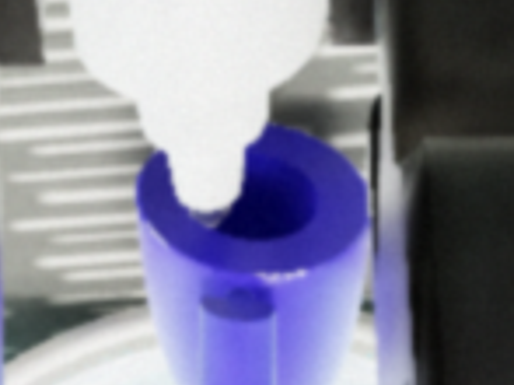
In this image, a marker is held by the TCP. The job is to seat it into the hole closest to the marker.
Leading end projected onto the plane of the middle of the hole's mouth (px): [210, 227]
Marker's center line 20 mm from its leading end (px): [204, 127]
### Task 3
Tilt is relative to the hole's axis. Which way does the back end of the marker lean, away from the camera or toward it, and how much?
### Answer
Toward the camera, 1.6 degrees.
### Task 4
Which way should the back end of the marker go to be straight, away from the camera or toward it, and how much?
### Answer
Away from the camera, 1.6 degrees.
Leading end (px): [210, 223]
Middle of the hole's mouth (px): [253, 197]
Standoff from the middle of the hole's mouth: 0.0008 m
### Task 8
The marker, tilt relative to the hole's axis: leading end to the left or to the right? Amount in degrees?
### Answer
0.7 degrees right
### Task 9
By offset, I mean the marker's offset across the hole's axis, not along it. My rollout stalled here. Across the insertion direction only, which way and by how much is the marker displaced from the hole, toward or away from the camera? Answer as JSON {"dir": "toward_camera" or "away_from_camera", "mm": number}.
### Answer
{"dir": "toward_camera", "mm": 2.9}
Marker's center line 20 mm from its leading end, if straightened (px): [206, 121]
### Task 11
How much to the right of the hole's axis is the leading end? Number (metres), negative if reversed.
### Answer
-0.0041
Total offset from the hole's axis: 0.0050 m
